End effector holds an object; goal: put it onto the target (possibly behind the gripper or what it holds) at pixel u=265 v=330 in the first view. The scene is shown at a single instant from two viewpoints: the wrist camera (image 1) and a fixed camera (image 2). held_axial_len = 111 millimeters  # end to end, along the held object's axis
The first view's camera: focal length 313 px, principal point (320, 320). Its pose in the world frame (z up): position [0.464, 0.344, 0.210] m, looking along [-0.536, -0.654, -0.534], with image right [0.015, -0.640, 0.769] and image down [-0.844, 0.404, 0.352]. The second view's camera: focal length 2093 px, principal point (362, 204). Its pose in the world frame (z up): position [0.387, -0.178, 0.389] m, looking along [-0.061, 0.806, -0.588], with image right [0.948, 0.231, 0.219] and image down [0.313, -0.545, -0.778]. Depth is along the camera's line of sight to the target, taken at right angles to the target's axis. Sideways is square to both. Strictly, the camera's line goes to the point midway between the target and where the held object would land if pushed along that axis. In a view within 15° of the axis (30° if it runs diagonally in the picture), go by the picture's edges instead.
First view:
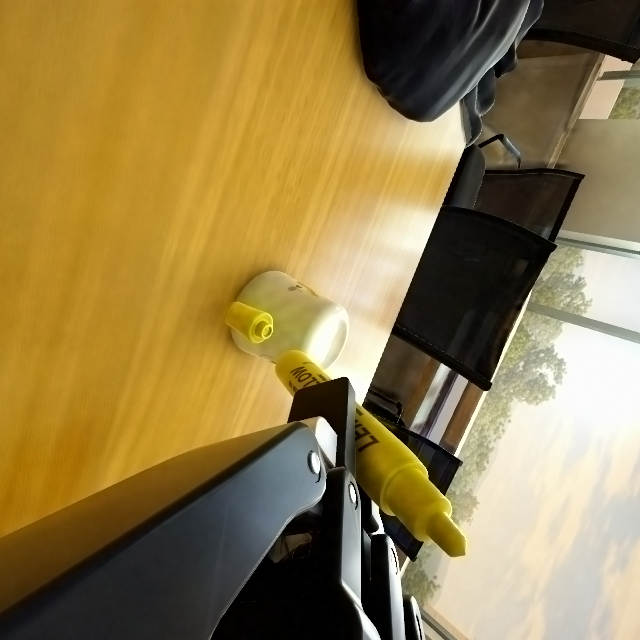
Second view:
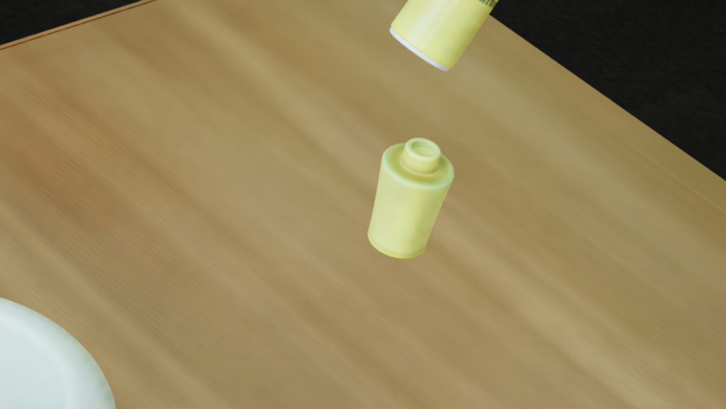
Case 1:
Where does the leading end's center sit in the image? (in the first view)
(291, 365)

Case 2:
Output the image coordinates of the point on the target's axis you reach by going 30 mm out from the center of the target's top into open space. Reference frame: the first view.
(305, 352)

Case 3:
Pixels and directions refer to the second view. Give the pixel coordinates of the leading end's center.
(418, 51)

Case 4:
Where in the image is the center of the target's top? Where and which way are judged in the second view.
(422, 153)

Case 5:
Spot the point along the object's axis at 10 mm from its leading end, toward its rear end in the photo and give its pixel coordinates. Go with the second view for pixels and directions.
(441, 17)

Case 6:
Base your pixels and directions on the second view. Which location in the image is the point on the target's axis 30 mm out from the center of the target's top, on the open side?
(451, 54)

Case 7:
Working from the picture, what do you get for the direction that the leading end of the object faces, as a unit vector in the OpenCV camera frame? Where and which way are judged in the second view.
[-0.57, 0.80, 0.19]

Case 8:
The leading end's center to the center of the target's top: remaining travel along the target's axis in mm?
24.9 mm

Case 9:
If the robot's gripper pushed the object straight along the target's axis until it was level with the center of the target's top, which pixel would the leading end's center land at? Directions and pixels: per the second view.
(394, 132)

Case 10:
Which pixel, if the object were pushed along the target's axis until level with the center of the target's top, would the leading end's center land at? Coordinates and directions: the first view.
(259, 346)

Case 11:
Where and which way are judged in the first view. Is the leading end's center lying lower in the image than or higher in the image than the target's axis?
lower

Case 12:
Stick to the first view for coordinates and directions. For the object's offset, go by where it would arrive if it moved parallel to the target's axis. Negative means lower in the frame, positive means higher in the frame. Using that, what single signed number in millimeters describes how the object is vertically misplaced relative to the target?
-9.4 mm

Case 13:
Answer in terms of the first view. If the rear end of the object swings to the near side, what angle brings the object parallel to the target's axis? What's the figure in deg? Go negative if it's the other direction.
-30

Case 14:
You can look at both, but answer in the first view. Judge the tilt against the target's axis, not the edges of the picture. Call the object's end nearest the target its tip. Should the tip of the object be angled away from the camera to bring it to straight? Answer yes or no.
no
